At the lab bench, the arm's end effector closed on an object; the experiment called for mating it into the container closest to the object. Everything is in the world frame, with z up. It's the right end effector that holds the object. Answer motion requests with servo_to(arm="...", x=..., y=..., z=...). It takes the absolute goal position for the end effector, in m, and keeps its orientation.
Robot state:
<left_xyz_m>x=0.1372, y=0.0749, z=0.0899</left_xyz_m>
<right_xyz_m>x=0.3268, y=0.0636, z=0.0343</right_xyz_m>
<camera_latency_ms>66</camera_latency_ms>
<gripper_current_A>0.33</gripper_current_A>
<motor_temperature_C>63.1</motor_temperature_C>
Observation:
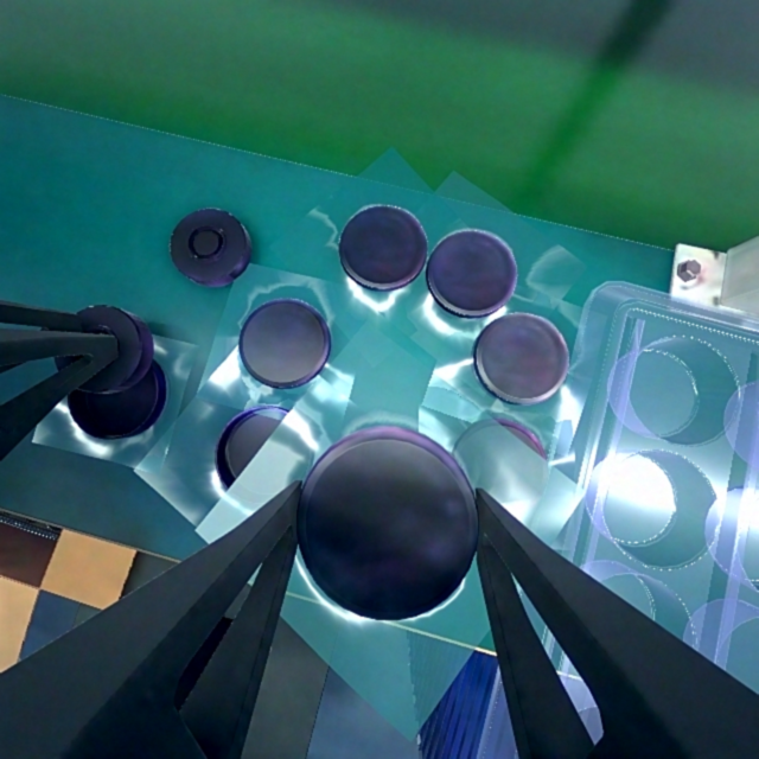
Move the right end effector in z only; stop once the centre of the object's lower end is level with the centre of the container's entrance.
servo_to(arm="right", x=0.3268, y=0.0636, z=0.0276)
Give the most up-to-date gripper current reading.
0.33 A
